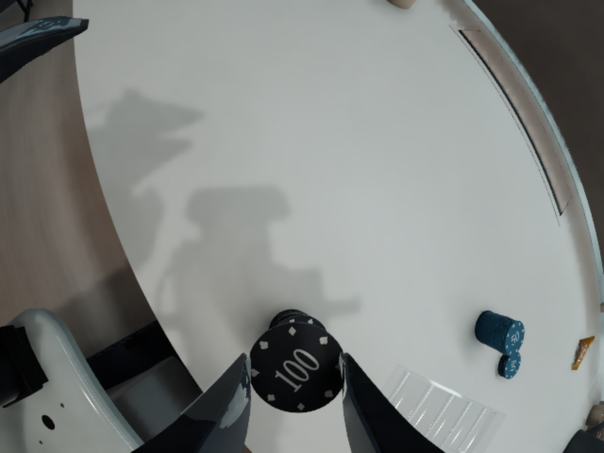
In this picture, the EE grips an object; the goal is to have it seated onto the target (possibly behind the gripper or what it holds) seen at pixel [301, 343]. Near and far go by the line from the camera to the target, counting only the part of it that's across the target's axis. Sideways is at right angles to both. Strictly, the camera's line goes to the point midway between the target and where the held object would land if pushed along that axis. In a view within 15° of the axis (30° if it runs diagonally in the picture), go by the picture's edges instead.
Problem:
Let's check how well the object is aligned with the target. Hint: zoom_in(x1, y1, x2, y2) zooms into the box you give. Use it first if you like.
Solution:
zoom_in(170, 210, 360, 400)
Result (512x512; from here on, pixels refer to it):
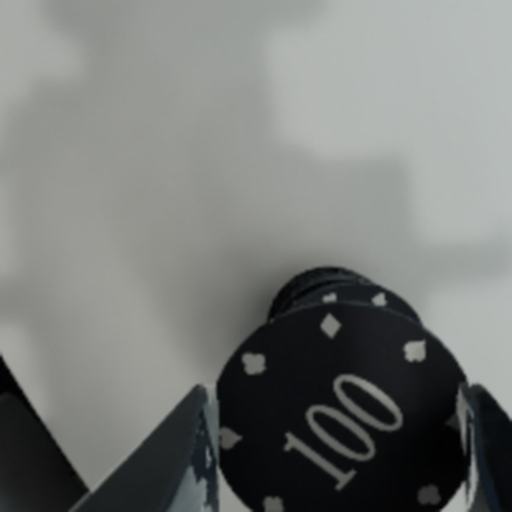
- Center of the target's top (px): (354, 357)
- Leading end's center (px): (343, 425)
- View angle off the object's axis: 20°
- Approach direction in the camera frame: [-0.20, 0.14, 0.97]
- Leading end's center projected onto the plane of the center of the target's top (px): (285, 316)

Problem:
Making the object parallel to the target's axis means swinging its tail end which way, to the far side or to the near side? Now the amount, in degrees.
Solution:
Far side, 8°

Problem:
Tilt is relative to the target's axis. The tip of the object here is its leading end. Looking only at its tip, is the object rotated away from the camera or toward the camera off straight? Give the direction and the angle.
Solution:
Away from the camera, 8°

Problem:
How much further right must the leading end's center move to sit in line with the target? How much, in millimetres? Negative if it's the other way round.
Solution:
8.8

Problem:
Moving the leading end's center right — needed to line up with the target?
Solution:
Yes

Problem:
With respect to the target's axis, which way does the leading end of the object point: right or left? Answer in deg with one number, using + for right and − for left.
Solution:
11

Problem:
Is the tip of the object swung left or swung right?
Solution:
It's swung right.

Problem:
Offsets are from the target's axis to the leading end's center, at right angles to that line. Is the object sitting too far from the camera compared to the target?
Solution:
No

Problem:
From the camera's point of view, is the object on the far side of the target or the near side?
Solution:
The near side
